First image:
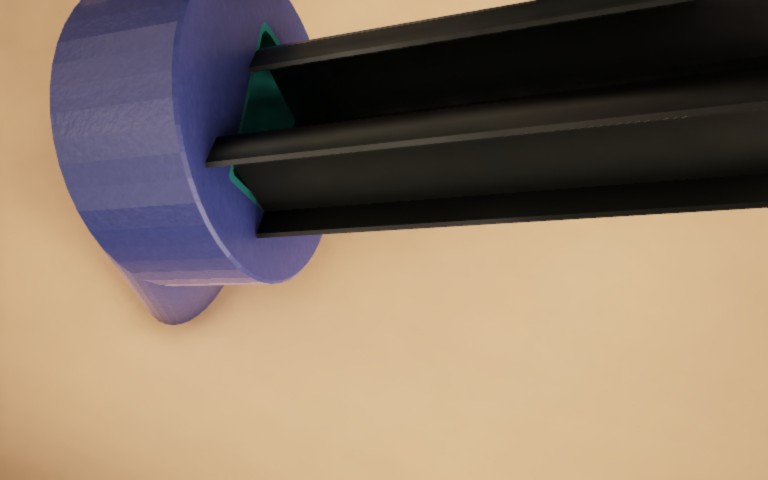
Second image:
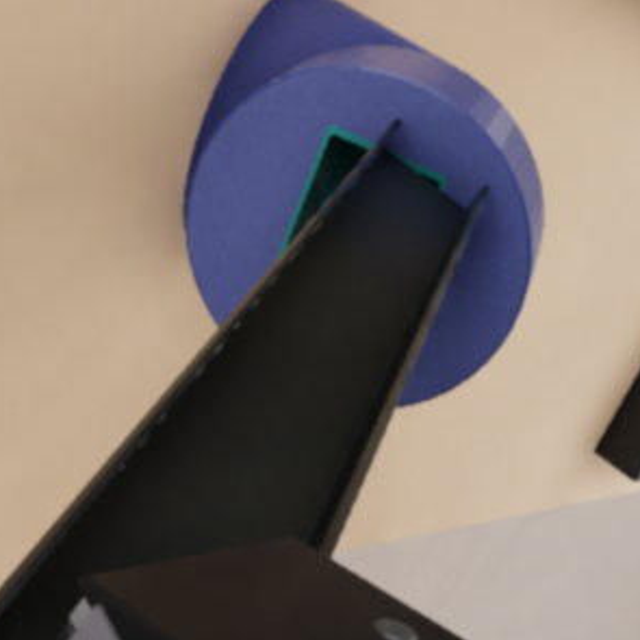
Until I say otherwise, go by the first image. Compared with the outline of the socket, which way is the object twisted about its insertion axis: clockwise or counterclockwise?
It's twisted clockwise.
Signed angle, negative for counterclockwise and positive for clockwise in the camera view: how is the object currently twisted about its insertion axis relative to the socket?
13.5°
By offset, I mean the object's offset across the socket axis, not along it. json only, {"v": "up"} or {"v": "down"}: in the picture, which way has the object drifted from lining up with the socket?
{"v": "down"}
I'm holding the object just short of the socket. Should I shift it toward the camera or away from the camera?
I should shift it away from the camera.
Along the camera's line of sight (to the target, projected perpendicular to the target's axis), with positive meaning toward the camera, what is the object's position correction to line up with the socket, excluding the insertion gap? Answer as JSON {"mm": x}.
{"mm": -9.4}
